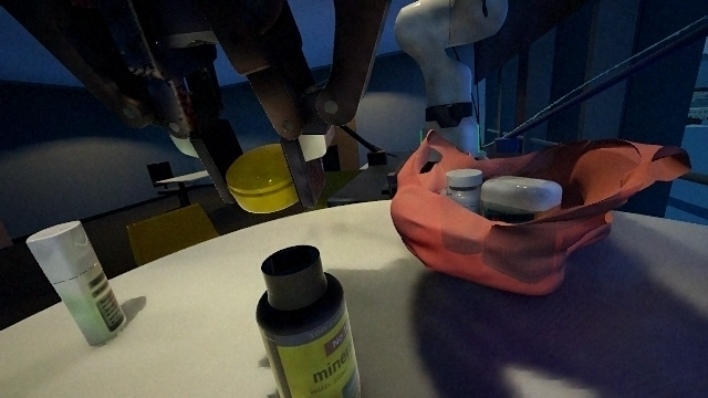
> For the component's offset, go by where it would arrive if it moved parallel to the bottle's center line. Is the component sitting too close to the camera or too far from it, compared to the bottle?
Too far

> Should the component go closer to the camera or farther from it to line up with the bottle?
Closer

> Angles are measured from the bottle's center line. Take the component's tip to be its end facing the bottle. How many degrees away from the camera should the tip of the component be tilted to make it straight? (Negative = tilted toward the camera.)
-24°

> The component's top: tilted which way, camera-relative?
Toward the camera.

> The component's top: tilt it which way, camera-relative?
Away from the camera.

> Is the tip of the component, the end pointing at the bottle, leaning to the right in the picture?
Yes

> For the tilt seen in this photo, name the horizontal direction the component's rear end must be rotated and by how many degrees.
Right, 8°
